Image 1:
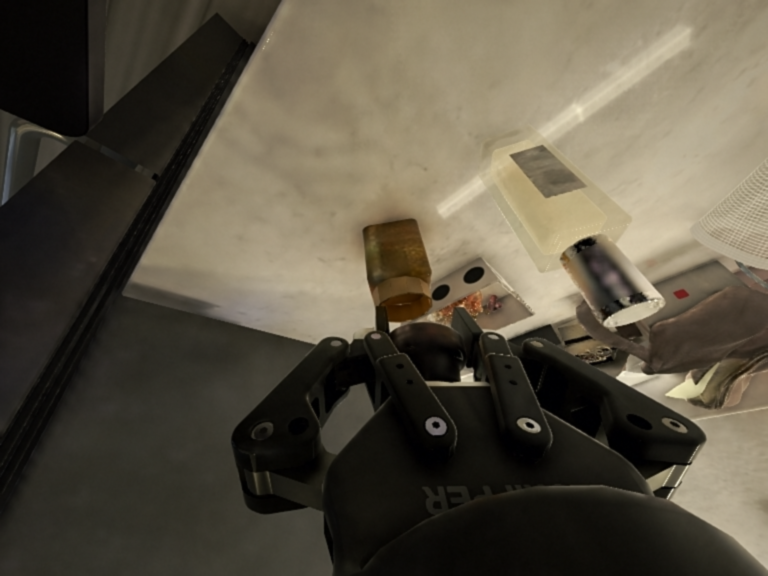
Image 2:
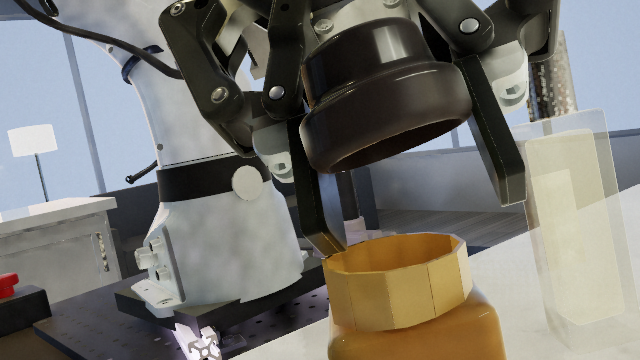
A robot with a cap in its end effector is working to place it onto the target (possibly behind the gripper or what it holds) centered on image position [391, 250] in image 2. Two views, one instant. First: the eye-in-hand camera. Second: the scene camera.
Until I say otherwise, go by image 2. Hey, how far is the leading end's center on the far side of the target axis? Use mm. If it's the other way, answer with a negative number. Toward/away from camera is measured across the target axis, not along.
4.7

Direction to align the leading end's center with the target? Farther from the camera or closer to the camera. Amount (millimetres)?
4.7 mm closer

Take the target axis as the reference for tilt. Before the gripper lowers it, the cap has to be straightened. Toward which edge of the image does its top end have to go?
Right

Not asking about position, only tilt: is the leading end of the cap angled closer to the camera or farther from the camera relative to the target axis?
closer

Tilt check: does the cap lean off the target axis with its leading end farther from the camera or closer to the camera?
closer

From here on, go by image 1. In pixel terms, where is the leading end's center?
(422, 342)

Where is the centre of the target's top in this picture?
(404, 308)

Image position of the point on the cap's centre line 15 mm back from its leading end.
(424, 365)

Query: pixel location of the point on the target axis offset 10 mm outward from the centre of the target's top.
(407, 322)

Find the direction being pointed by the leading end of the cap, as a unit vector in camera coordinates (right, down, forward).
[0.04, -0.69, 0.72]

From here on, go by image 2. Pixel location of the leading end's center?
(394, 147)

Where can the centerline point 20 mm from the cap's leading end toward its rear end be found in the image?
(369, 80)

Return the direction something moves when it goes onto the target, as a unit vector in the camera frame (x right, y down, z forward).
[0.19, 0.98, 0.09]

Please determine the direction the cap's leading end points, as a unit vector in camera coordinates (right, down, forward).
[0.33, 0.93, -0.12]

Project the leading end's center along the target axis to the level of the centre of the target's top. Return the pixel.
(411, 243)

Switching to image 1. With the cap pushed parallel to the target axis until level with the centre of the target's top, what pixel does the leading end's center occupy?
(413, 303)
